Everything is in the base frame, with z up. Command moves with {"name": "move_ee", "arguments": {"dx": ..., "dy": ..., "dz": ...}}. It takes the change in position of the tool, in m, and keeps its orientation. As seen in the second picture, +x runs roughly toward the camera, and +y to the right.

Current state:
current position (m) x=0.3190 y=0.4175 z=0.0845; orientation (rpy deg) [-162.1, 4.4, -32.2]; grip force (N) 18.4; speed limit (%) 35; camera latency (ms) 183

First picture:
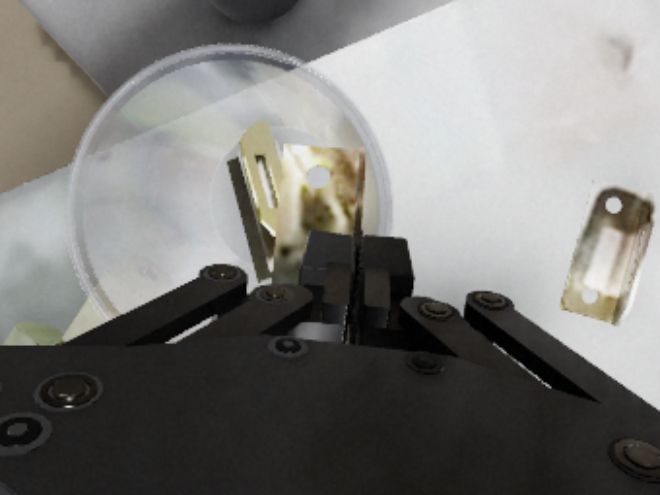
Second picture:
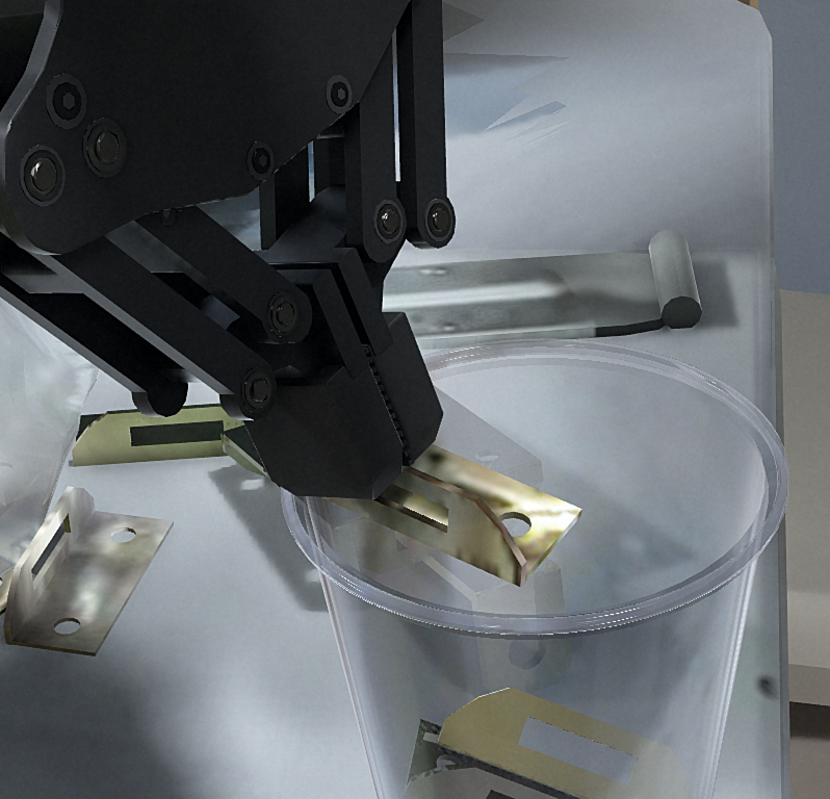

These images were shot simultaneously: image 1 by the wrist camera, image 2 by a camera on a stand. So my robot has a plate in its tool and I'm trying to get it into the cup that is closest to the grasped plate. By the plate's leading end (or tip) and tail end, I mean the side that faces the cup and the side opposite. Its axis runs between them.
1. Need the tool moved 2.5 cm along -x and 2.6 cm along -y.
{"name": "move_ee", "arguments": {"dx": -0.0250, "dy": -0.0260, "dz": 0.0000}}

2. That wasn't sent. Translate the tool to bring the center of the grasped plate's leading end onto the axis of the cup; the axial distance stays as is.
{"name": "move_ee", "arguments": {"dx": -0.0149, "dy": 0.0152, "dz": 0.0000}}
